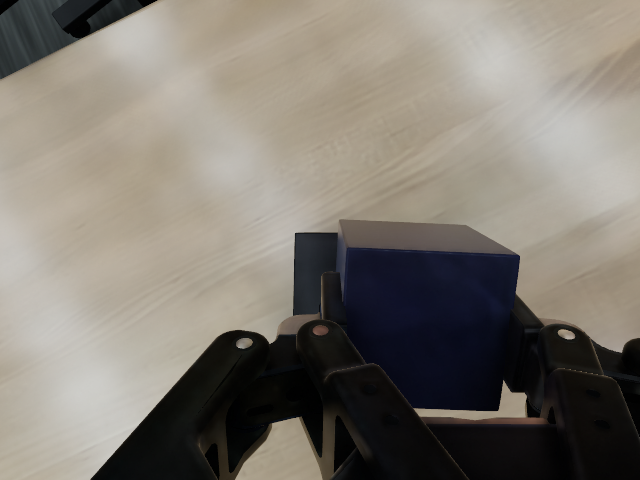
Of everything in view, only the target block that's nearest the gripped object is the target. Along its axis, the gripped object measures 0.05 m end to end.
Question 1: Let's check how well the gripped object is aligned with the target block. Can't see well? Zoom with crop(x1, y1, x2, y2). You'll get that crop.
crop(300, 130, 640, 470)
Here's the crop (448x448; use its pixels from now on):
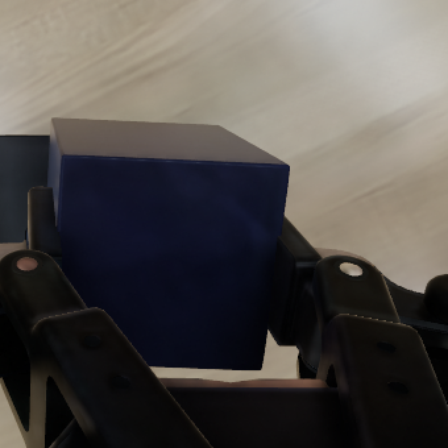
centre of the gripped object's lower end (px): (128, 201)
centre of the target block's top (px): (91, 235)
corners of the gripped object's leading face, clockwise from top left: (50, 117), (219, 124), (202, 281), (42, 274)
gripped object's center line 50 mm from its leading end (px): (165, 269)
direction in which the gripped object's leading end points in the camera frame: [0.00, -0.21, 0.98]
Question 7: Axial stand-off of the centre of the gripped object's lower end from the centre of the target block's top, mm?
Hard to tell when looking along the axis: roughly 7 to 28 mm. A side view would settle it.
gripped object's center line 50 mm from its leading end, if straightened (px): (144, 200)
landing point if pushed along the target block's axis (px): (125, 201)
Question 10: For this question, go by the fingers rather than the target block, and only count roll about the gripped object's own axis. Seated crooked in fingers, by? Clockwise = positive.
+2°
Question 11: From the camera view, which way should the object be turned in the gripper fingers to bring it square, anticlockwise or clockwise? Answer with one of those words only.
anticlockwise
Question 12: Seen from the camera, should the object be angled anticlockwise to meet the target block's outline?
Yes
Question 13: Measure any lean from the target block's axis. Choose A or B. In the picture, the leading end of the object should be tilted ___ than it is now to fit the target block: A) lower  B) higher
A
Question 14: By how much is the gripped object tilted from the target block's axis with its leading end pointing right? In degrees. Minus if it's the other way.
-5
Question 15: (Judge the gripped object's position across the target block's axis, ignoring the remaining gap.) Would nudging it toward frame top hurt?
Yes
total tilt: 18°
